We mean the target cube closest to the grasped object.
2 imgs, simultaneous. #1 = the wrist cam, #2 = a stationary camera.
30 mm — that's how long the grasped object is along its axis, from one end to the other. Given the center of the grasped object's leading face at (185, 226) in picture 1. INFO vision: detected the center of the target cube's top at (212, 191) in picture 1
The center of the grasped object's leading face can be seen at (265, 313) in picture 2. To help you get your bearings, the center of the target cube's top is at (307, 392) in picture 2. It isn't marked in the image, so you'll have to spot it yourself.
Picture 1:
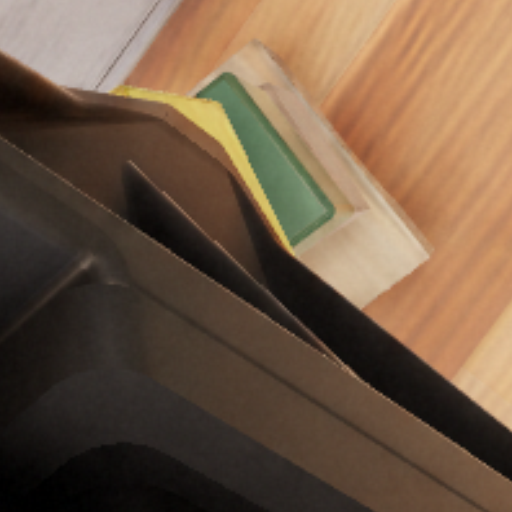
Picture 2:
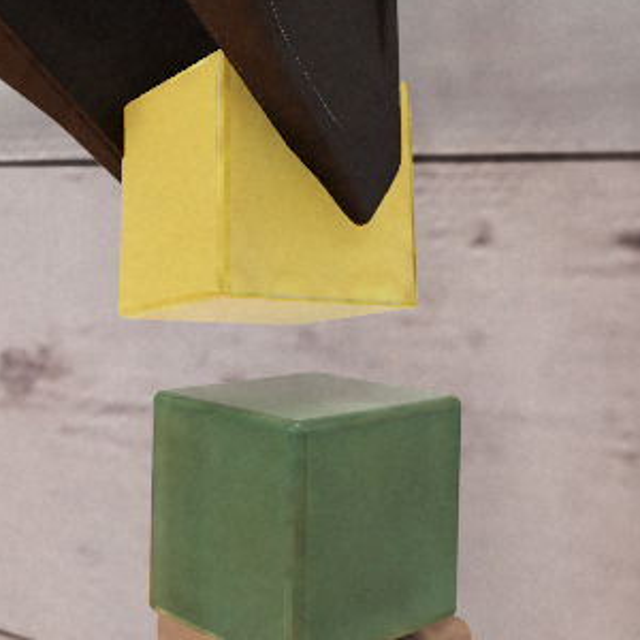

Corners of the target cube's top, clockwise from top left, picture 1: (96, 170), (227, 66), (339, 213), (198, 319)
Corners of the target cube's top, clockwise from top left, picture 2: (147, 389), (314, 368), (467, 395), (297, 424)
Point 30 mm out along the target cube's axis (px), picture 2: (311, 159)
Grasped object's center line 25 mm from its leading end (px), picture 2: (263, 127)
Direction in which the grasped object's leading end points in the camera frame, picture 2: [0.02, 0.98, -0.19]
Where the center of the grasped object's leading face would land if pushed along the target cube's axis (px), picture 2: (263, 390)
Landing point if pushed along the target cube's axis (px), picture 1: (201, 225)
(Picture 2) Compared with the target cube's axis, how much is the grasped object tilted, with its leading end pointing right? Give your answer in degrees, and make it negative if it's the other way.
+1.8
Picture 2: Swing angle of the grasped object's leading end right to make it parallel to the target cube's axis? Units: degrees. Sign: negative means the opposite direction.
-1.8
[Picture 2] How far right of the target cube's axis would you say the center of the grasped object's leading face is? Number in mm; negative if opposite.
-5.6
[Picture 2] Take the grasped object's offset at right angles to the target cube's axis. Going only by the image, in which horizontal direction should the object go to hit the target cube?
Rightward
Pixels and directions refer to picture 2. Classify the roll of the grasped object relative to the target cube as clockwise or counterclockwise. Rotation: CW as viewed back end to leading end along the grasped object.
Clockwise
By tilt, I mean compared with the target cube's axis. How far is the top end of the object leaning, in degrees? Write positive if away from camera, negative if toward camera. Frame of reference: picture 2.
+11.1°
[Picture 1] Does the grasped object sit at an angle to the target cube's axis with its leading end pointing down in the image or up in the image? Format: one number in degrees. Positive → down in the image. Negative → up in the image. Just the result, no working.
-0.7
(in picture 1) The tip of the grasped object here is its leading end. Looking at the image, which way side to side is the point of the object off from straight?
Right
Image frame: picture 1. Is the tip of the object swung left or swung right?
It's swung right.
